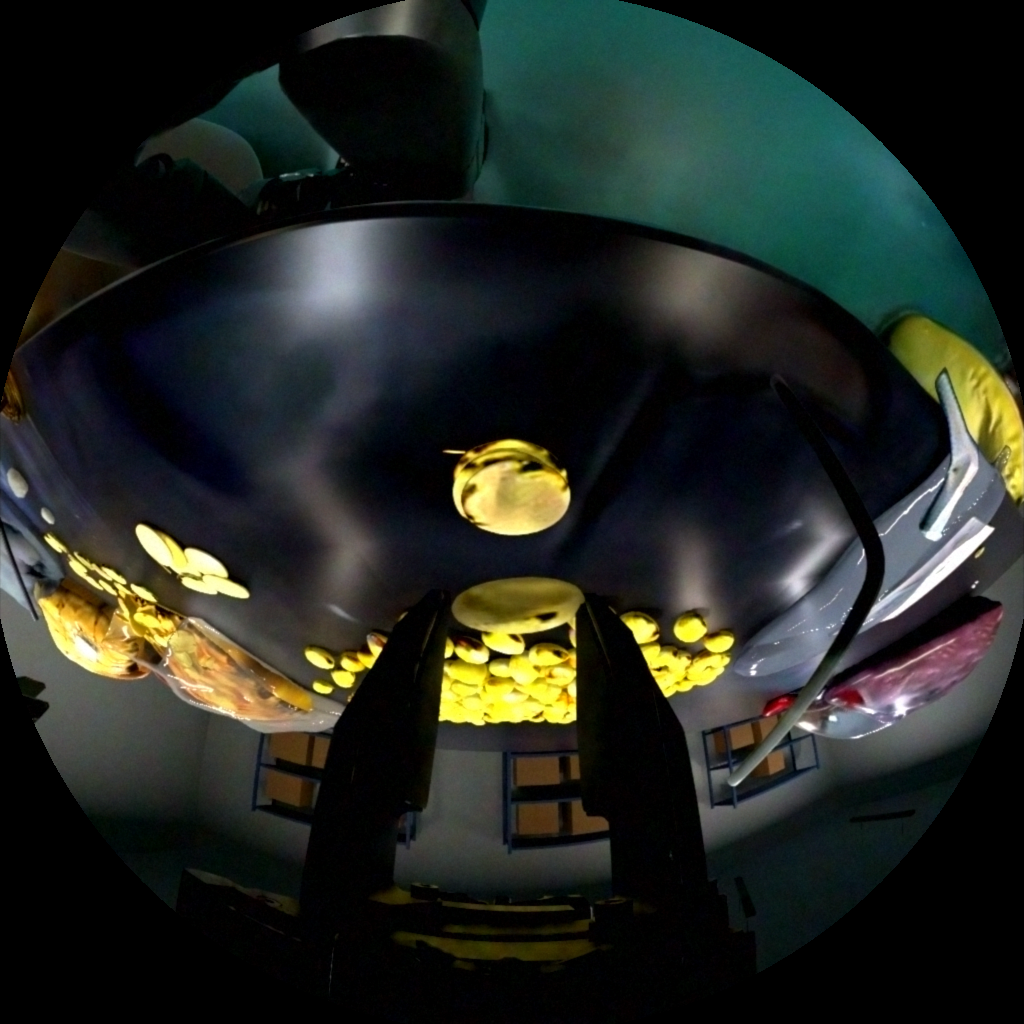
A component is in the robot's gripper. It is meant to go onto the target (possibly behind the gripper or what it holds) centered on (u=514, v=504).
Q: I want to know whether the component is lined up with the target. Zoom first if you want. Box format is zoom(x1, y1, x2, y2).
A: zoom(350, 430, 620, 700)
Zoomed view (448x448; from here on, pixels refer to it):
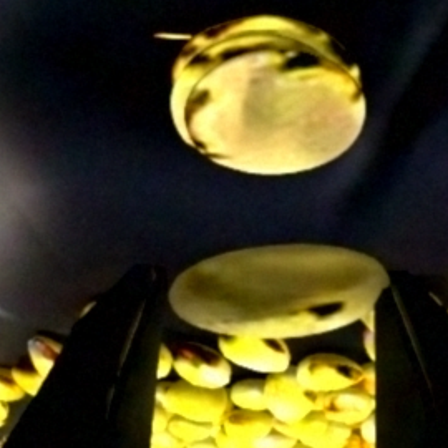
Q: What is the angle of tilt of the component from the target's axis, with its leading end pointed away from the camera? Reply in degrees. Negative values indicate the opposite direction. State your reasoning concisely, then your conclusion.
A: If it were straight, the component would be seen about 64° from end-on
It's seen about 67° from end-on
Its tail end leans 67 - 64 = 3° farther from the camera, so its leading end points closer to the camera
So: -3
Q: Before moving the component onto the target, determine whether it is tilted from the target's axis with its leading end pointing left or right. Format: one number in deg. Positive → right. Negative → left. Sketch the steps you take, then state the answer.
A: Leading end at (278, 286)
10 mm back along its center line: (283, 349)
If it were straight, that would be at (279, 347)
The difference has a component of 3.4 px right
At about 6.99 px/mm, that's 3.4 / 6.99 = 0.5 mm
Its tail end leans asin(0.5 / 10) = 3° that way, so its leading end points left
So: -3
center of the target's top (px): (273, 122)
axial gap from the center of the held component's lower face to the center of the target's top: 33.4 mm
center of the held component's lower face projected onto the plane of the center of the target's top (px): (275, 121)
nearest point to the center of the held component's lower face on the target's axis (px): (276, 287)
